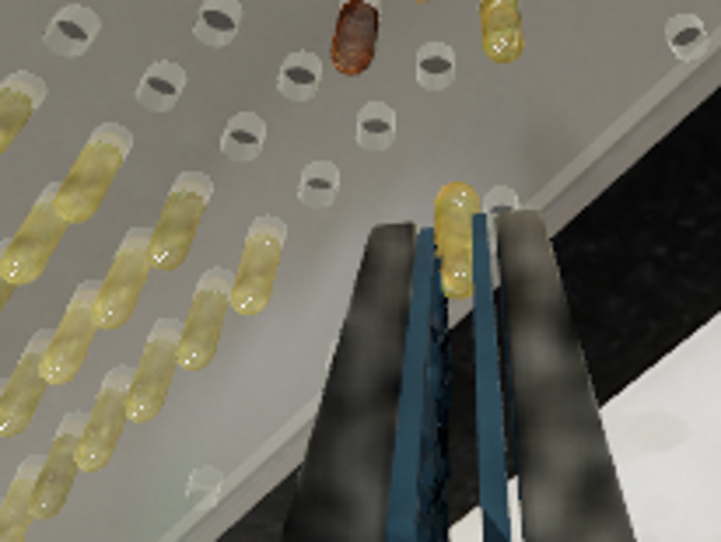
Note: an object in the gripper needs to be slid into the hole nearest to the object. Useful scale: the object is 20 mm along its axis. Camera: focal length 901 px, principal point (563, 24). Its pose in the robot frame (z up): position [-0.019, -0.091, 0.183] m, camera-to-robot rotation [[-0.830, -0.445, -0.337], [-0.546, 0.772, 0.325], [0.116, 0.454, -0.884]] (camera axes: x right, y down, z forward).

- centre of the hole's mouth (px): (435, 73)
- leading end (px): (456, 190)
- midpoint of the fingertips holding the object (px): (462, 287)
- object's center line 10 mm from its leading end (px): (458, 238)
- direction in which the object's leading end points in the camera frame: [-0.13, -0.46, 0.88]
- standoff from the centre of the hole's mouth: 26.1 mm
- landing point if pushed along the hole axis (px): (455, 92)
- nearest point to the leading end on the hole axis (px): (433, 170)
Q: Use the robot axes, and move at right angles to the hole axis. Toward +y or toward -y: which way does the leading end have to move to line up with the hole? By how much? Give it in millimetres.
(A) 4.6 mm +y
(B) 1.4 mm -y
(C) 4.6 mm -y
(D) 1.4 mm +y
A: B
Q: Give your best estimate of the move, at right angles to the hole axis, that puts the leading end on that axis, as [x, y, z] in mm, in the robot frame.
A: [4.5, -1.4, 0.0]
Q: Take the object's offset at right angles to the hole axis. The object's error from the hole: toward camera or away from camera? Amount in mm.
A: Away from camera, 3.5 mm.
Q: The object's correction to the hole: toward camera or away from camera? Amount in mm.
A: Toward camera, 3.5 mm.
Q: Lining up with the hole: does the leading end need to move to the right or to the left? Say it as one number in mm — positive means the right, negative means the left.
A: -3.2
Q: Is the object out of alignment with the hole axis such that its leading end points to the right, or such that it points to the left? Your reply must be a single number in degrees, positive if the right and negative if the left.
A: -1
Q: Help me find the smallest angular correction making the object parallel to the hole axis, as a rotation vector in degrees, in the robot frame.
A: [0, 1, 0]
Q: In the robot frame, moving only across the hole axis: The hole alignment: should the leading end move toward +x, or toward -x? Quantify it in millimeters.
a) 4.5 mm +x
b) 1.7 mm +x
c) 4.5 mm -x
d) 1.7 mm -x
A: a
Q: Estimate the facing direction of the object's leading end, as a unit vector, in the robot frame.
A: [0.01, -0.01, -1.00]
